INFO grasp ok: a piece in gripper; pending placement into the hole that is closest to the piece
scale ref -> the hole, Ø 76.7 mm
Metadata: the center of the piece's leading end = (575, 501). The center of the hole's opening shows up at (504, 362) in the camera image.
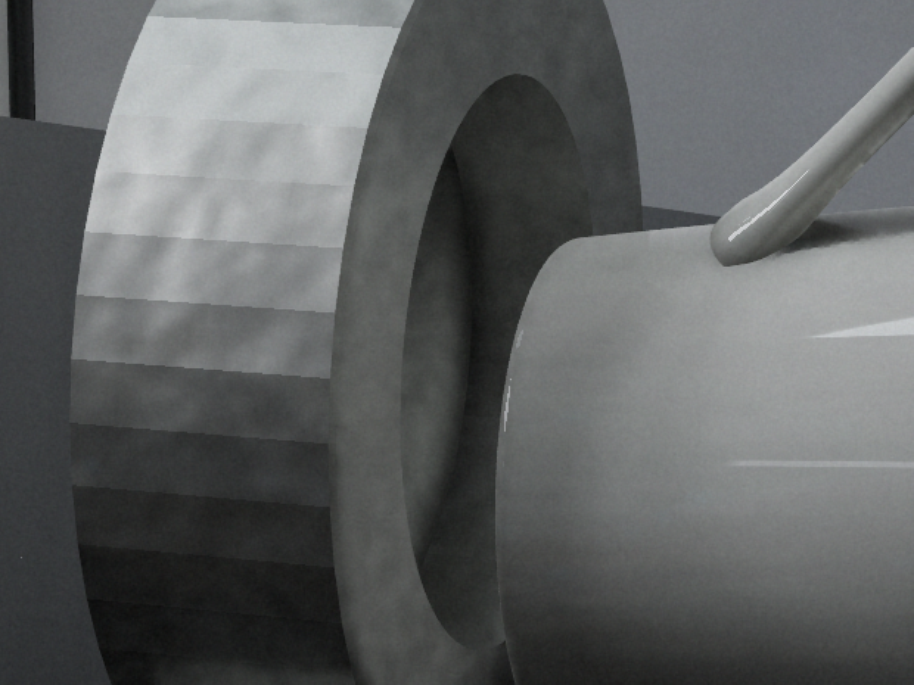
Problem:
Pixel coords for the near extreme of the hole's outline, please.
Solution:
(402, 350)

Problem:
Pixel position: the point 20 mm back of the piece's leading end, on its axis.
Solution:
(723, 503)

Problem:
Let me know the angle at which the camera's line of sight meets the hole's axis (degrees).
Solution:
71 degrees

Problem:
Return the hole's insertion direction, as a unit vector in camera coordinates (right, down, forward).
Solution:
[-0.93, -0.06, 0.37]

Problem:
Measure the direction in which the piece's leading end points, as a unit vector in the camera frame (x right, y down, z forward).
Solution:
[-0.94, 0.01, 0.34]

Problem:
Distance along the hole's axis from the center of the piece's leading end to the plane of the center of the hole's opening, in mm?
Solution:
13.4 mm

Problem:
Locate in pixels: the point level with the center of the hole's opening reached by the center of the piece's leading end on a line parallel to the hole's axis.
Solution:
(478, 493)

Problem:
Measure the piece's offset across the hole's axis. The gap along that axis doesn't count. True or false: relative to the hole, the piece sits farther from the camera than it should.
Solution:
False

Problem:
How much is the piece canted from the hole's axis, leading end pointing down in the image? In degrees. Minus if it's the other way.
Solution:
4

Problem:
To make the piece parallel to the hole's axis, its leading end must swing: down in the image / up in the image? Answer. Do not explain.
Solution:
Up

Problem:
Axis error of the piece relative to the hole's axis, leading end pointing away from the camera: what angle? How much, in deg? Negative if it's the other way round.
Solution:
-1

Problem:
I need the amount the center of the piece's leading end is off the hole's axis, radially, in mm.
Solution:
18.5 mm
